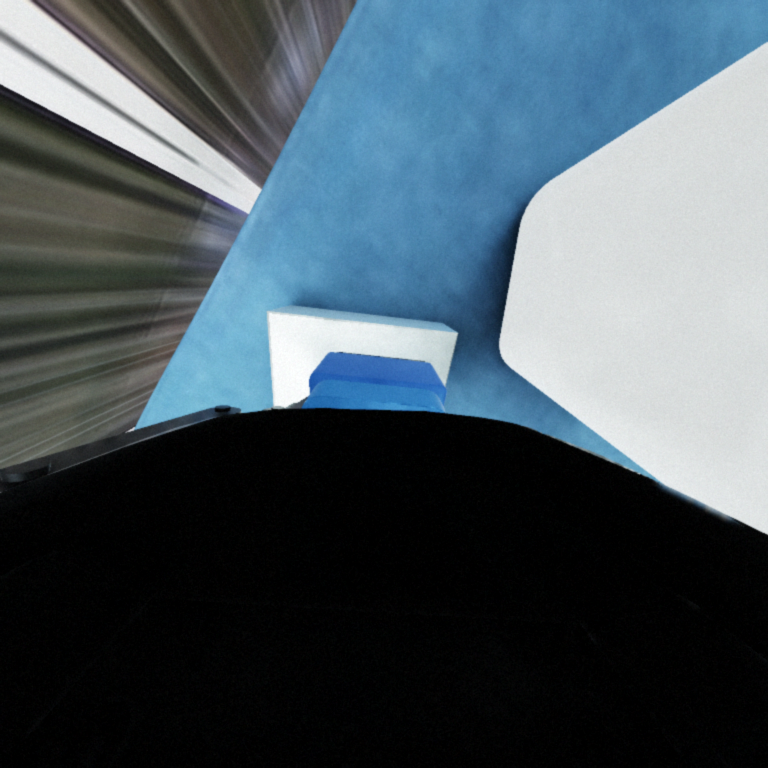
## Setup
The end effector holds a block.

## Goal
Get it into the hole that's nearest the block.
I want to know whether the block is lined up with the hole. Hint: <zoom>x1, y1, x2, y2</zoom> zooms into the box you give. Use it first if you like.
<zoom>290, 300, 470, 480</zoom>
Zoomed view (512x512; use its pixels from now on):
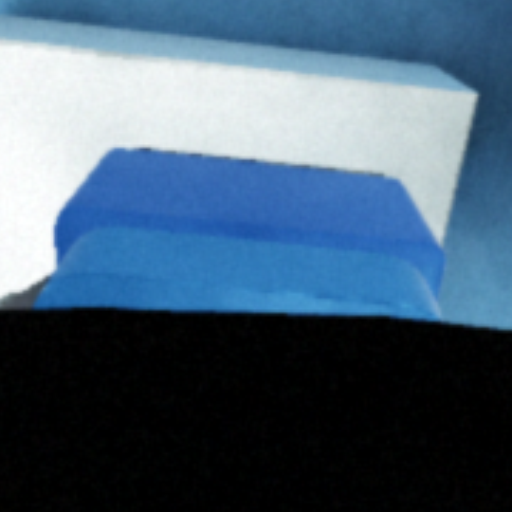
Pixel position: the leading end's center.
(242,297)
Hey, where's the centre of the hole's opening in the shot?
(252,287)
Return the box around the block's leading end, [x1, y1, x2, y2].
[98, 145, 408, 423]
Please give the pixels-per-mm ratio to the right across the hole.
3.9
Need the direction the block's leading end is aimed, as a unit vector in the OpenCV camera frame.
[0.00, -0.39, 0.92]
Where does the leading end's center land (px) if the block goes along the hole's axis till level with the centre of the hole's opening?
(243,269)
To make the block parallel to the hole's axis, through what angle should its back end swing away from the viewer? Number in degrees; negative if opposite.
0
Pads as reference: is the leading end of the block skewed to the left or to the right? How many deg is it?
Can't tell exactly from this view: somewhere between 4 deg left and 30 deg right. I'd look again from closer, or from another side.
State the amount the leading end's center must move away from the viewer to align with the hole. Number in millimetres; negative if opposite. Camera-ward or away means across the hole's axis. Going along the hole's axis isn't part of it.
5.1
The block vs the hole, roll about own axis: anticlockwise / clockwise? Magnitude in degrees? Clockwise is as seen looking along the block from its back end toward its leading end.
0 deg
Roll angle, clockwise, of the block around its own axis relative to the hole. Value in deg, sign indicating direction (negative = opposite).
0
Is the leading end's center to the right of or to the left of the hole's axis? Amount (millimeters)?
2.5 mm left
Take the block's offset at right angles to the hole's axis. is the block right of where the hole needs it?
no
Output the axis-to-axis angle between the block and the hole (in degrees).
1
